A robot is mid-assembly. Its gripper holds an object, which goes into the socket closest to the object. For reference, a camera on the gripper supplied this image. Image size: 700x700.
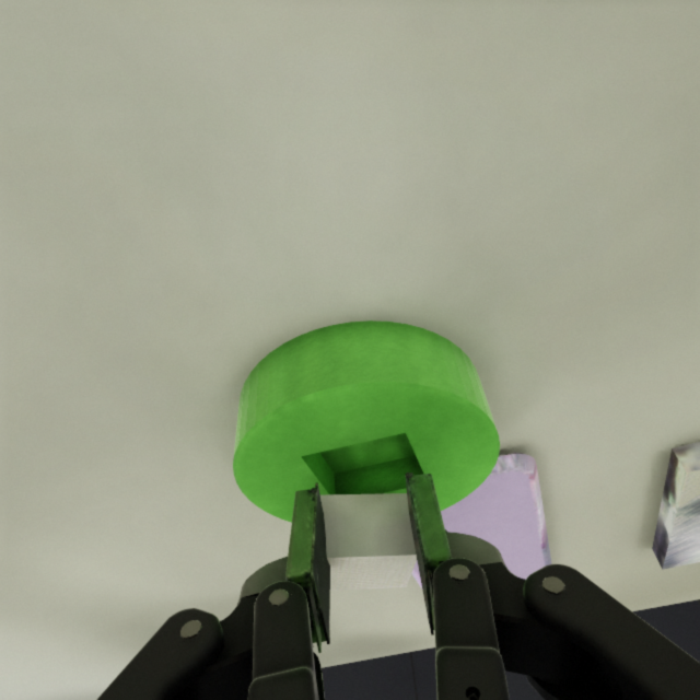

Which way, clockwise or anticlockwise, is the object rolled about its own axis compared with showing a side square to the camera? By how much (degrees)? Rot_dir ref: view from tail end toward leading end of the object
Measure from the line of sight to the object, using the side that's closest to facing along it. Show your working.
Across its leading end, its midline runs from (317, 514) to (403, 512)
Square to the camera, that would run from (317, 517) to (403, 509)
So it's rolled about 9° clockwise
So: Clockwise, 9°
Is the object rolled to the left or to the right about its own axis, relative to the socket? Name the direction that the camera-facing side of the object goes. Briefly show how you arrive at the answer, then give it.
Across its leading end, its midline runs from (317, 514) to (403, 512)
Matched to the socket, that would run from (319, 521) to (402, 505)
So it's rolled about 22° to the right
So: Right
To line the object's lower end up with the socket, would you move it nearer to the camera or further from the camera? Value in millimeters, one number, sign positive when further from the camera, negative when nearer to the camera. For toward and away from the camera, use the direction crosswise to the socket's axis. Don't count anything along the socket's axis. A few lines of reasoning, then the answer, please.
Leading end at (360, 513), socket at (367, 470)
Gap along the axis ≈ 8.0 mm
Pushed straight in, it lands at (358, 492)
Its miss has a component of 20.9 px further from the camera
Scale that way ≈ 1.5 px/mm
Offset = 20.9 / 1.5 = 13.9 mm
So: -13.9
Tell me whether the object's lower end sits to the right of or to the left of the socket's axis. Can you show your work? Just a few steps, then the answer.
Leading end at (360, 513), socket at (367, 470)
Gap along the axis ≈ 8.0 mm
Pushed straight in, it lands at (358, 492)
Its miss has a component of 11.2 px to the left
Scale that way ≈ 2.89 px/mm
Offset = 11.2 / 2.89 = 3.9 mm
So: Left
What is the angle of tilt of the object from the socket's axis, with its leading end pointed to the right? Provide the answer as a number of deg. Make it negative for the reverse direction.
0
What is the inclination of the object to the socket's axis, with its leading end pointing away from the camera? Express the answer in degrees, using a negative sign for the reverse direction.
-1
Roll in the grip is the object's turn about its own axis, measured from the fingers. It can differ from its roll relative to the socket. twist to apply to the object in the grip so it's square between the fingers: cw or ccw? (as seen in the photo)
ccw
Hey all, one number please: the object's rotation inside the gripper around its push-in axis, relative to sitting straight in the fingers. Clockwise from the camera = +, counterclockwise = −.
12°
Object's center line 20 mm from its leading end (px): (366, 572)
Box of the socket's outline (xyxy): [301, 431, 427, 503]
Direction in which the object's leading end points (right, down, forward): [-0.07, -0.72, 0.68]
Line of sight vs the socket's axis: 59°
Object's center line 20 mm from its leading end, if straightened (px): (366, 572)
